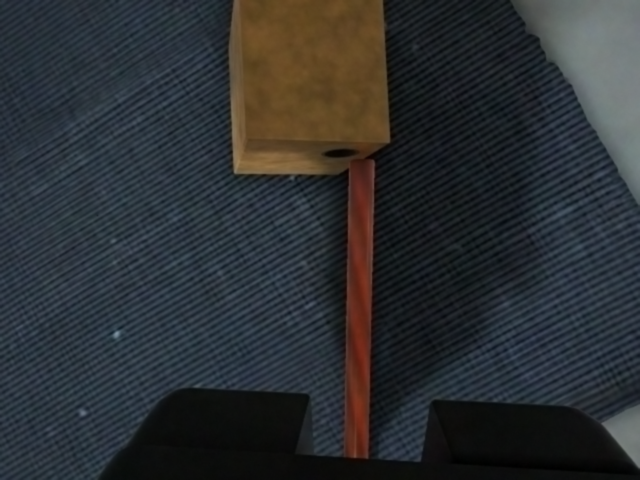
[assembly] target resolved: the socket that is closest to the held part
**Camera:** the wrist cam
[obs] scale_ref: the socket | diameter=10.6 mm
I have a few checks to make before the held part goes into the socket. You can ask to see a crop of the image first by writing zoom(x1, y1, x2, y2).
zoom(300, 130, 430, 260)
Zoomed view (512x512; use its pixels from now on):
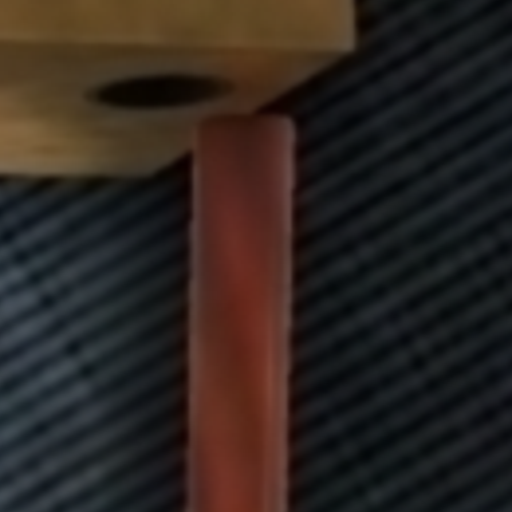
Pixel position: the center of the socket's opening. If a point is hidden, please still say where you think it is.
(159, 92)
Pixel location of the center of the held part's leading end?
(243, 120)
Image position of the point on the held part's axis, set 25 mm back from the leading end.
(237, 418)
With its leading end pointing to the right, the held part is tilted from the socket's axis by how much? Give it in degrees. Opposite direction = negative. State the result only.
3.9
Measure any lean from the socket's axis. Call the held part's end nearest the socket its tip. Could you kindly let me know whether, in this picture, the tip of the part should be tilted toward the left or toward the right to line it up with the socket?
The tip should be tilted toward the left.
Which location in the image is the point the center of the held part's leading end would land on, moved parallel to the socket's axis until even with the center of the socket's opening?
(242, 88)
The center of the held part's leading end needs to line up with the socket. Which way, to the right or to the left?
Left
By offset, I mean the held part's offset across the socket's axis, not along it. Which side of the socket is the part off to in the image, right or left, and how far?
Right, 6.9 mm
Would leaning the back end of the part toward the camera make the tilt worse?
No
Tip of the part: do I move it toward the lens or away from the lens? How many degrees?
Away from the lens, 4.6°
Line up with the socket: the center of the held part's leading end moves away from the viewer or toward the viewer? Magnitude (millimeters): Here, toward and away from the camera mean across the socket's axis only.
Toward, 0.6 mm
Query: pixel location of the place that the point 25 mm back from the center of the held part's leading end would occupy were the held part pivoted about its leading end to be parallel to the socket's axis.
(258, 418)
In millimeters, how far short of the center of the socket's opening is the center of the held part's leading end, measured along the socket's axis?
2.7 mm
